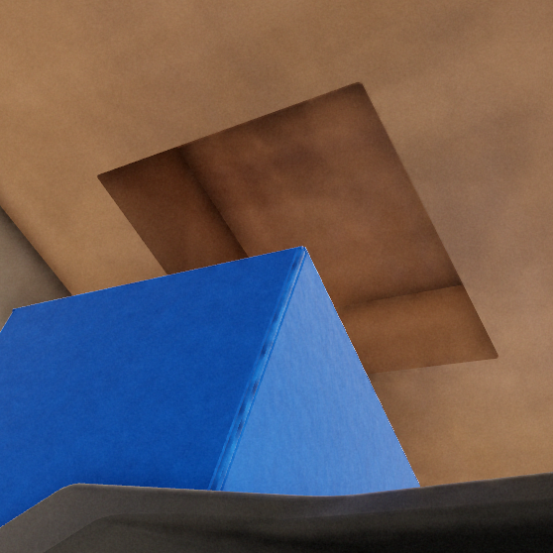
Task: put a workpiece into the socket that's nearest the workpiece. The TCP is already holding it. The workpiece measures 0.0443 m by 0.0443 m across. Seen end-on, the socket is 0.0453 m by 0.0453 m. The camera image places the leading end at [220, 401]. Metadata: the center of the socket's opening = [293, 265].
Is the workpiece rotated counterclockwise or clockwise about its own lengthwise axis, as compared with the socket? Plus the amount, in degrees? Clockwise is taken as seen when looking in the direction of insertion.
6 degrees clockwise
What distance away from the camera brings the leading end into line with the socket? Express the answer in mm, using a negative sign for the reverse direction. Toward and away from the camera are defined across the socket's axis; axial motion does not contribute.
-7
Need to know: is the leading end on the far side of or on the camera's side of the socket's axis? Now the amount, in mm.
7 mm to the far side
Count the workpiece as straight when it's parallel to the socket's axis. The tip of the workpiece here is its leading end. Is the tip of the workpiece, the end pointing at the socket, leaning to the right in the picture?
No
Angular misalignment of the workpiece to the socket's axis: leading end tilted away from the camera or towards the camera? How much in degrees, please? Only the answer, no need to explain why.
5 degrees away
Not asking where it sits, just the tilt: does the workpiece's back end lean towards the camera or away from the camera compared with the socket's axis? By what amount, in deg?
5 degrees towards
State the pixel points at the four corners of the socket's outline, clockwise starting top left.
[95, 175], [360, 80], [499, 358], [249, 388]
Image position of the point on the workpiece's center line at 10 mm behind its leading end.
[199, 455]
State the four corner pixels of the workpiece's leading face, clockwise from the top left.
[11, 308], [305, 243], [424, 491], [163, 508]
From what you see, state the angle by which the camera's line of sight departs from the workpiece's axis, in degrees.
51
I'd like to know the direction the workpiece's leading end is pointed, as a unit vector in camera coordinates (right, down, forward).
[0.29, -0.75, 0.59]
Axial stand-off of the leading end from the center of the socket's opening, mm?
22 mm
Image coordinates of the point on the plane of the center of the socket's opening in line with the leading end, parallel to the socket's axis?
[278, 294]
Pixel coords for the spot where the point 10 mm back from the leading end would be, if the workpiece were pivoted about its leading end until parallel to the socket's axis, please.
[191, 456]
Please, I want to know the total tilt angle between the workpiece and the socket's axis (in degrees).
8
